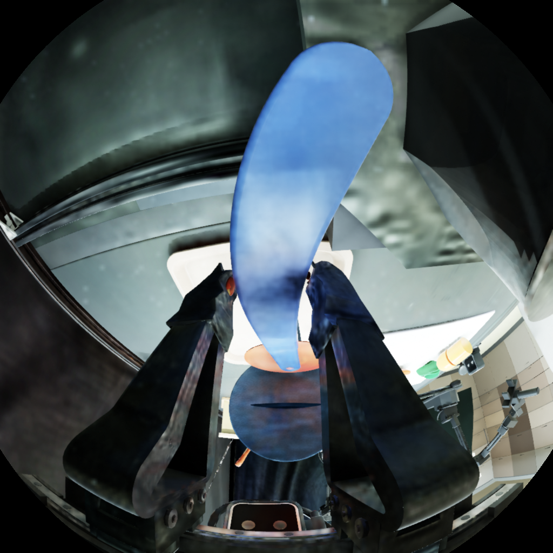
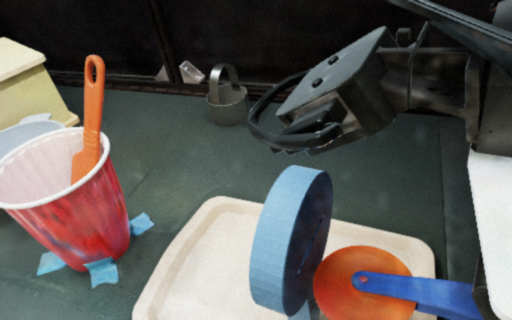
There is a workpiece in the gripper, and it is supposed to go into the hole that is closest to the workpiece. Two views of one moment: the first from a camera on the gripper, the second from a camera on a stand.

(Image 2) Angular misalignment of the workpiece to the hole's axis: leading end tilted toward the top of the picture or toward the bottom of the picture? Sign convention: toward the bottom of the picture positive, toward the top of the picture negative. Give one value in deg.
1
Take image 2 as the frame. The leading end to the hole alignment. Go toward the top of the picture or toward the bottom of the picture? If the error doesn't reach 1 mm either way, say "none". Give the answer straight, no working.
up
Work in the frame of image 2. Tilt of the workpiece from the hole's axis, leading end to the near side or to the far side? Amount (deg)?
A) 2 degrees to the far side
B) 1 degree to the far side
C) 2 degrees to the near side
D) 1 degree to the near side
A
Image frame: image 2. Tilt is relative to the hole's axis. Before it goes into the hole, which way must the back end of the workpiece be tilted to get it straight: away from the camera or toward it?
The back end must be tilted 2° away from the camera.
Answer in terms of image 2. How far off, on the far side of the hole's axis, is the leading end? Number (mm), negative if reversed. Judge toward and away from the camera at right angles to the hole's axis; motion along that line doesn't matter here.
21.2
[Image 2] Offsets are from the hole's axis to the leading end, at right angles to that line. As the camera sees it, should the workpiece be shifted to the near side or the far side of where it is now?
the near side
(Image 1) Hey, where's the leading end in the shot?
[288, 372]
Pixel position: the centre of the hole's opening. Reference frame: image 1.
[286, 405]
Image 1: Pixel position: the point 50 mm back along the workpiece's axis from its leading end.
[290, 346]
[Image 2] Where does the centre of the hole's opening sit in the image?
[311, 242]
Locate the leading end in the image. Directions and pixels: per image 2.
[315, 271]
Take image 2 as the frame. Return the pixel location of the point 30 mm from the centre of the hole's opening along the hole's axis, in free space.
[362, 257]
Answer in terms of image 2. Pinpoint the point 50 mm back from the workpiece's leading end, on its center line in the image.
[398, 297]
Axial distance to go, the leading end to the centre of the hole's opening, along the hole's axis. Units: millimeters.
2.1 mm
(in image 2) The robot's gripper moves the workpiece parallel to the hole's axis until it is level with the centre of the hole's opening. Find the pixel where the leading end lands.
[312, 270]
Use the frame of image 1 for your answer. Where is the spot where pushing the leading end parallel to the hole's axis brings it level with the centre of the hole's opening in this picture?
[288, 373]
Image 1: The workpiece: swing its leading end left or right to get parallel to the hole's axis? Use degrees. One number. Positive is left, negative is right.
0
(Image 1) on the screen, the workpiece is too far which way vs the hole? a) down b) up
b
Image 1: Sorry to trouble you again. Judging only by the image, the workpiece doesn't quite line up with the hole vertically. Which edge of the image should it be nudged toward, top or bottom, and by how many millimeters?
Bottom, 26.5 mm
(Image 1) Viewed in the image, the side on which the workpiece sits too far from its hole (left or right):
Right
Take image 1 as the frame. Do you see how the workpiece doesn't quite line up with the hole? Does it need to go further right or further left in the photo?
It needs to go further left.
